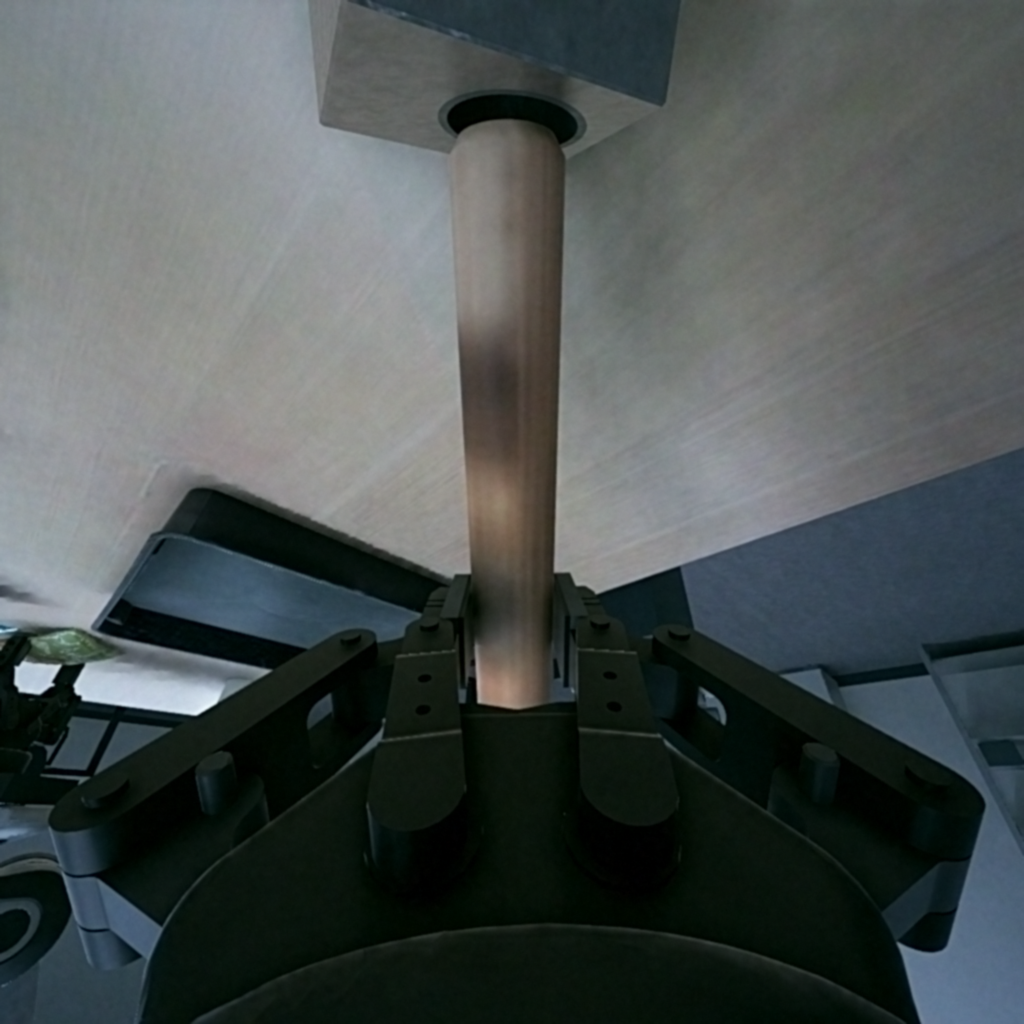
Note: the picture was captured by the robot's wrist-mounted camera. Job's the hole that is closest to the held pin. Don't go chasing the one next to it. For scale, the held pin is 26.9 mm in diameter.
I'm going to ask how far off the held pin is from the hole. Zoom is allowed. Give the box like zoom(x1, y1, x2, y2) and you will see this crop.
zoom(250, 80, 740, 570)
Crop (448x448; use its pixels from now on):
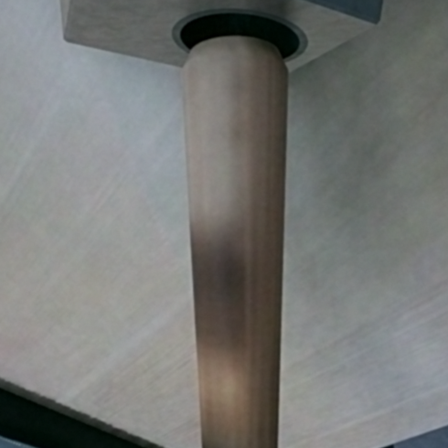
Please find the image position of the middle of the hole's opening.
(240, 42)
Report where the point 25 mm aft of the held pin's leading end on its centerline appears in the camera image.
(236, 170)
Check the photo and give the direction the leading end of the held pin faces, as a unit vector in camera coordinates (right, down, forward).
[-0.01, -0.92, -0.39]
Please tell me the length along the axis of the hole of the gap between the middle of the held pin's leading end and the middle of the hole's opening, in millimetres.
1.7
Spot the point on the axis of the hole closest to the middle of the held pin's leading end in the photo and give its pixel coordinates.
(239, 51)
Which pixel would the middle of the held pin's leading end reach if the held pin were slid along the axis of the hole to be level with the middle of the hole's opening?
(234, 46)
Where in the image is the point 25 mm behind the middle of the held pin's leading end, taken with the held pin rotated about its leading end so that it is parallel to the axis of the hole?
(230, 170)
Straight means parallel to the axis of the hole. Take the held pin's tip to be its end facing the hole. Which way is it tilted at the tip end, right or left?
left
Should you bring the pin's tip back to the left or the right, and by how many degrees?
The right, 4°
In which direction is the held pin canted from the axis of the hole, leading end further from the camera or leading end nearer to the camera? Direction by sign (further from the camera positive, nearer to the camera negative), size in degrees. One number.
0
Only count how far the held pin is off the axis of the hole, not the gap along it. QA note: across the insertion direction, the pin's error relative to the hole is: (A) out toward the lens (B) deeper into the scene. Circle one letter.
B
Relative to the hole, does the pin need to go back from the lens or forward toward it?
Forward toward the lens, 2.9 mm.
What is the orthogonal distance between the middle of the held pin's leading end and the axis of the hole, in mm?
3.1
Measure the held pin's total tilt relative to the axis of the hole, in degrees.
4
